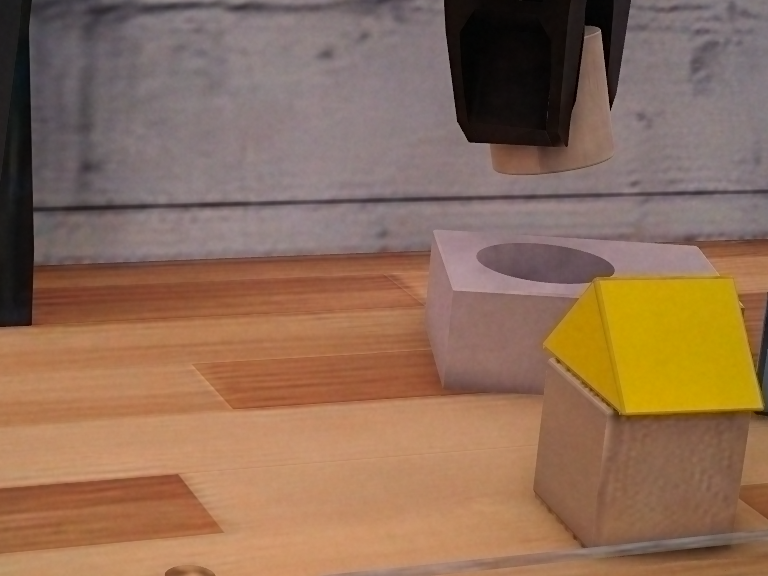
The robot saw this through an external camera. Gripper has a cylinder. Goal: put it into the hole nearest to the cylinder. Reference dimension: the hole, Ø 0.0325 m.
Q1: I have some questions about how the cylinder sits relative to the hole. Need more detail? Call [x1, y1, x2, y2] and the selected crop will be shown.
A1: [420, 100, 670, 350]
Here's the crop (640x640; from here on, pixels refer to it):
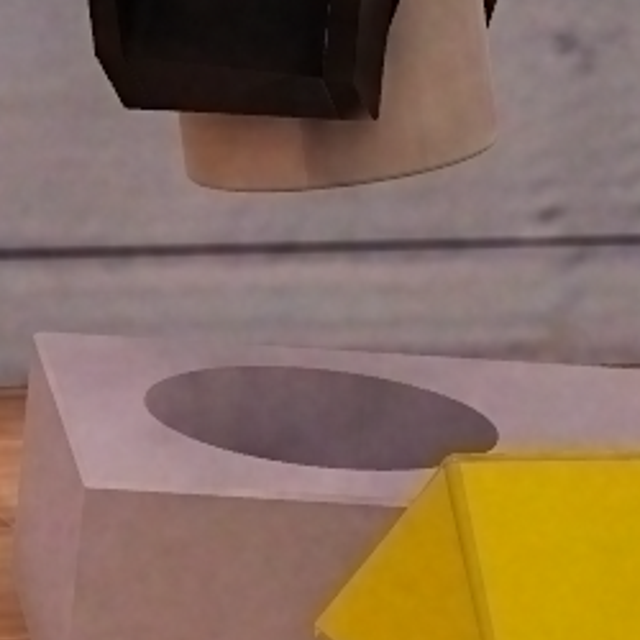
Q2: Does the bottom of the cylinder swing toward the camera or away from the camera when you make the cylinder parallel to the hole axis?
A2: Away
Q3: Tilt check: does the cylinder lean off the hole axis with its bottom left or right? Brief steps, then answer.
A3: Bottom at [342, 158]
10 mm back along its center line: [329, 49]
If it were straight, that would be at [354, 50]
The difference has a component of 25.2 px left
At about 11.16 px/mm, that's 25.2 / 11.16 = 2.3 mm
Its back end leans asin(2.3 / 10) = 13° that way, so its bottom points right
Final answer: Right
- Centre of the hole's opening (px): [321, 416]
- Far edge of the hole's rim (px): [326, 369]
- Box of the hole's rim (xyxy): [145, 365, 498, 470]
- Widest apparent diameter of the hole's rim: 356 px
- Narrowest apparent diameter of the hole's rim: 97 px
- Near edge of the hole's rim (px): [315, 466]
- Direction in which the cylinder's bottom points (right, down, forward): [0.14, 0.96, 0.24]
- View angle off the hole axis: 74°
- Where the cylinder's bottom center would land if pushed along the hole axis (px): [313, 413]
